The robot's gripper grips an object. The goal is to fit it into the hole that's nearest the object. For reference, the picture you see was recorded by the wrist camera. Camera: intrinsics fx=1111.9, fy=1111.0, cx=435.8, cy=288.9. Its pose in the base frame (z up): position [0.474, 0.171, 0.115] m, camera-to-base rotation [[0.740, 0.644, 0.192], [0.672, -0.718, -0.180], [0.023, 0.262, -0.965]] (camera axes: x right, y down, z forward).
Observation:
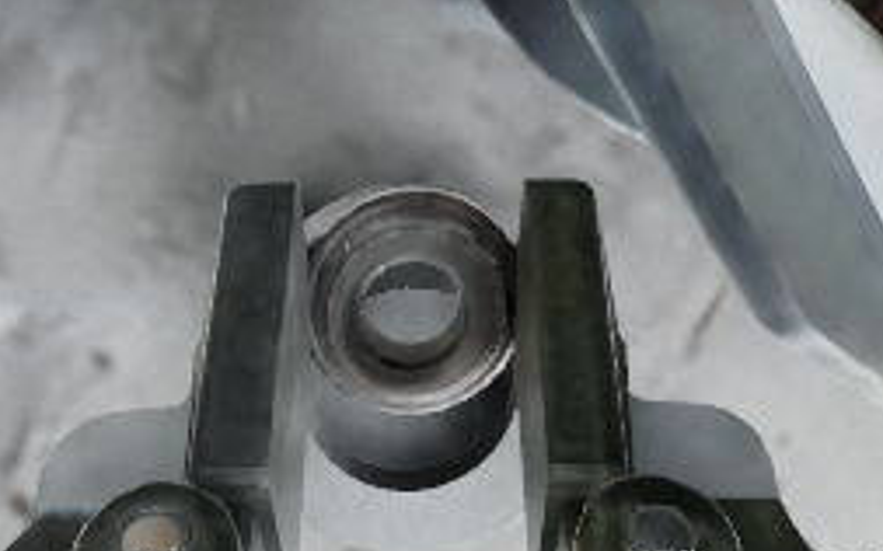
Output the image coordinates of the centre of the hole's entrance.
x=410, y=392
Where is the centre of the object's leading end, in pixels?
x=412, y=295
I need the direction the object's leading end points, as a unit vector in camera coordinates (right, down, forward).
[-0.02, -0.18, 0.98]
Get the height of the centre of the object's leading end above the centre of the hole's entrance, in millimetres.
2.1 mm
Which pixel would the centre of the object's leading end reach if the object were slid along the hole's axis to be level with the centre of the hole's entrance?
x=412, y=290
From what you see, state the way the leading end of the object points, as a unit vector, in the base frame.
[0.06, -0.06, -1.00]
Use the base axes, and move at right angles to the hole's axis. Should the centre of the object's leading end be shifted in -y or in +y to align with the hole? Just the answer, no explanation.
-y
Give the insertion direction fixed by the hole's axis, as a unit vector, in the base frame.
[0.00, 0.00, -1.00]
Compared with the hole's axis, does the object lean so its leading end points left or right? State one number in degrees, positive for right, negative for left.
0.3
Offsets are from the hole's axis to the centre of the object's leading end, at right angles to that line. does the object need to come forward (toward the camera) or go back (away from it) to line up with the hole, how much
back, 12.7 mm
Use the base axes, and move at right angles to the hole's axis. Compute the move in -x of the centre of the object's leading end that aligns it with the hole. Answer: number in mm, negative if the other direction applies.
-8.3
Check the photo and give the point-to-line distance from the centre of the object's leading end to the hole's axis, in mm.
12.7 mm
